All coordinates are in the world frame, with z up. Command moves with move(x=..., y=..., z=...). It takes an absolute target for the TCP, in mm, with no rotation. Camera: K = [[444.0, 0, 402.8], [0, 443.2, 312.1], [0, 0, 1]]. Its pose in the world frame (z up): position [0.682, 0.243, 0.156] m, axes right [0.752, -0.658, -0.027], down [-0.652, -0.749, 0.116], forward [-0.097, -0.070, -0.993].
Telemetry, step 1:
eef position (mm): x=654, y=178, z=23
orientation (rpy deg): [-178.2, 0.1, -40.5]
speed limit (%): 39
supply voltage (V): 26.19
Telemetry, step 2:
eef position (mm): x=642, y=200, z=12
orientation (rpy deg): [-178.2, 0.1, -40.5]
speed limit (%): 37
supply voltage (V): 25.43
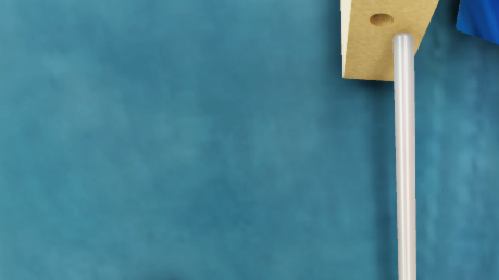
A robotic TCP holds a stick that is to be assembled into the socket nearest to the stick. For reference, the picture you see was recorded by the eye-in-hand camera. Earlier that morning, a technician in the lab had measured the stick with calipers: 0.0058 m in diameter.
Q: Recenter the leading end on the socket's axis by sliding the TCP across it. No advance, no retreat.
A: move(x=638, y=204, z=16)
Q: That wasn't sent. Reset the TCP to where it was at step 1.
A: move(x=654, y=178, z=23)
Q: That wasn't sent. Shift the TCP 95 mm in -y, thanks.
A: move(x=642, y=105, z=12)
